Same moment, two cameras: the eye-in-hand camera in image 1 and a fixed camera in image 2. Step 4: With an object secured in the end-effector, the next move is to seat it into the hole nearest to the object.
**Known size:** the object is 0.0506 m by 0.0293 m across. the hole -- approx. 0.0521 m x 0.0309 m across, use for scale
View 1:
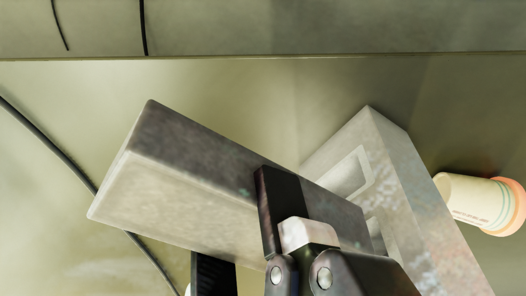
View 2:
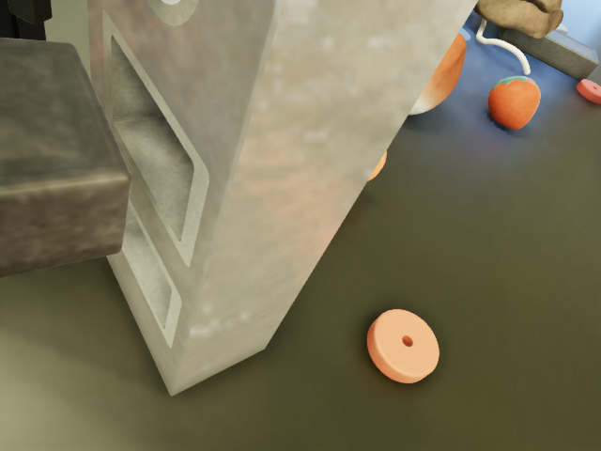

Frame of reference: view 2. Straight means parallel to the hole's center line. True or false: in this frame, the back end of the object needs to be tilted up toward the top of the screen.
False
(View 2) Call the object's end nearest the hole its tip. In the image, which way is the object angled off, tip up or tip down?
Tip down
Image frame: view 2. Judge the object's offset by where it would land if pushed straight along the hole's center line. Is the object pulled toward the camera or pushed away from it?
pushed
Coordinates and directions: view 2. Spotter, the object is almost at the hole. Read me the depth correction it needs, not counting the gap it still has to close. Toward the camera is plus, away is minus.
+2.1 mm
